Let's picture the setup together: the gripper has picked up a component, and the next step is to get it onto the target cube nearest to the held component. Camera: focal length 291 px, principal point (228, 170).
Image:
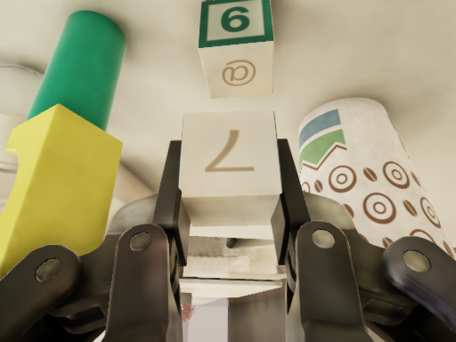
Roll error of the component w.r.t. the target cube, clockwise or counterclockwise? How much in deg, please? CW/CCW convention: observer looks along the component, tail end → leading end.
Clockwise, 5°

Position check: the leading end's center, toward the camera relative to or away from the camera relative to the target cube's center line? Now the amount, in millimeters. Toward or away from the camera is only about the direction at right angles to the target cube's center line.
Toward, 2 mm

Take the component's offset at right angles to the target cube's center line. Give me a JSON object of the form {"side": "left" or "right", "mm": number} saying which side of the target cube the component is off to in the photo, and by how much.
{"side": "left", "mm": 4}

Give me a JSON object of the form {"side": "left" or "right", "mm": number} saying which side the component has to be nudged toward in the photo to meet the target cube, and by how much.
{"side": "right", "mm": 4}

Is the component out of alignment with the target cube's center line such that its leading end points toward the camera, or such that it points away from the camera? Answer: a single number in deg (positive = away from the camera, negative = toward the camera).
0

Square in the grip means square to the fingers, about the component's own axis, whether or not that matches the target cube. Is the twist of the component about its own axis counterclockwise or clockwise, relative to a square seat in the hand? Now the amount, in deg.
Counterclockwise, 1°

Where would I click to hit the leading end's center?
(229, 136)

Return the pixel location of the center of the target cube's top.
(238, 73)

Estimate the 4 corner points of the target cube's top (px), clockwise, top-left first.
(196, 47), (274, 40), (273, 94), (210, 99)

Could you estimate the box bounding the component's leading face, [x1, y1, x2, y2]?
[183, 109, 274, 157]

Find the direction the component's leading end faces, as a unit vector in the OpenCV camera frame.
[-0.01, -0.89, 0.46]

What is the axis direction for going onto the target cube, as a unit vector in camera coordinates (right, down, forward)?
[0.00, -0.89, 0.46]

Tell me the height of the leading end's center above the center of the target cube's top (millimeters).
34 mm

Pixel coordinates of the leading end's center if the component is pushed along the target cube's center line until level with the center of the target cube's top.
(230, 70)
